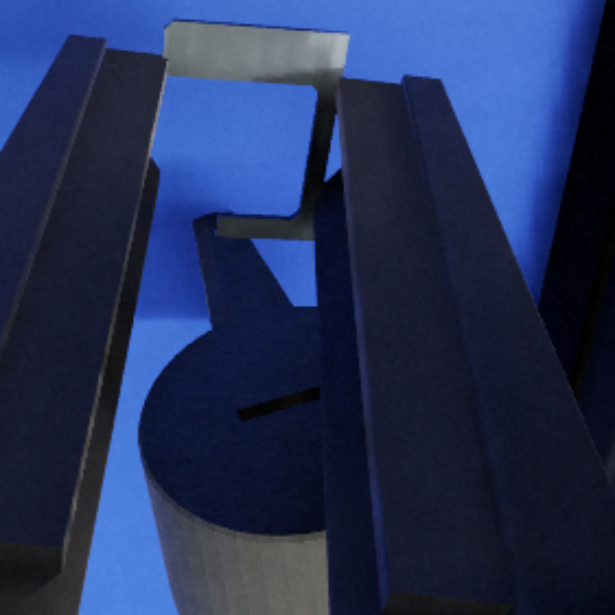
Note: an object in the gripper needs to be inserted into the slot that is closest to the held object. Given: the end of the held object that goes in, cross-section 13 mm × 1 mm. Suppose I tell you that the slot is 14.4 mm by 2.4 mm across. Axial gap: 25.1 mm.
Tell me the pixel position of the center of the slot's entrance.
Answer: x=288, y=401

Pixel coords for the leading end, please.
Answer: x=264, y=236

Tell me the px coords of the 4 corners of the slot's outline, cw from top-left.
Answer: x=236, y=409, x=335, y=381, x=341, y=392, x=240, y=422

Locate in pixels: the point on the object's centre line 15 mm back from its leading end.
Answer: x=280, y=134

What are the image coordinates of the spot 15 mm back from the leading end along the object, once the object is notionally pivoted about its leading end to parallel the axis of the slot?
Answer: x=249, y=132

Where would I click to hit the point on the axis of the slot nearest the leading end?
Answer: x=264, y=243

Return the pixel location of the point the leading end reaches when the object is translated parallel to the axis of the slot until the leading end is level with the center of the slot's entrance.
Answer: x=288, y=393

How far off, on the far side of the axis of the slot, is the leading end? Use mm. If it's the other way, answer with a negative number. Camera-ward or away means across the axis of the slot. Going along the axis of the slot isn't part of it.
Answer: 1.6

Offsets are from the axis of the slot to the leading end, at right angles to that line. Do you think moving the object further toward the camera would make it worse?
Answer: No

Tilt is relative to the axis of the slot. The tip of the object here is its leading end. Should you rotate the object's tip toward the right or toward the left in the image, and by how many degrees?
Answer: Toward the right, 15°

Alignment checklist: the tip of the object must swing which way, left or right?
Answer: right

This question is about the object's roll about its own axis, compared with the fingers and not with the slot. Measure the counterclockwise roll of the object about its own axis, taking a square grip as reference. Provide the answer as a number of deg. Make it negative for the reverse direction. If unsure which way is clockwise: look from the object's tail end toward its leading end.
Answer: 7

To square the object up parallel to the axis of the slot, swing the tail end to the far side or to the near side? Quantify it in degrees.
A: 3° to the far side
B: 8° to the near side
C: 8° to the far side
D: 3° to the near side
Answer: A

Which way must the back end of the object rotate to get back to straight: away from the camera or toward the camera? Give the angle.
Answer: Away from the camera, 3°

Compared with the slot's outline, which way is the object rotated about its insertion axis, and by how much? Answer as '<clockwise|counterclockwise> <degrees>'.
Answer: clockwise 7

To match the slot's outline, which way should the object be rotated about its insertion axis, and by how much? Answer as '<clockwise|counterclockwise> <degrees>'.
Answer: counterclockwise 7
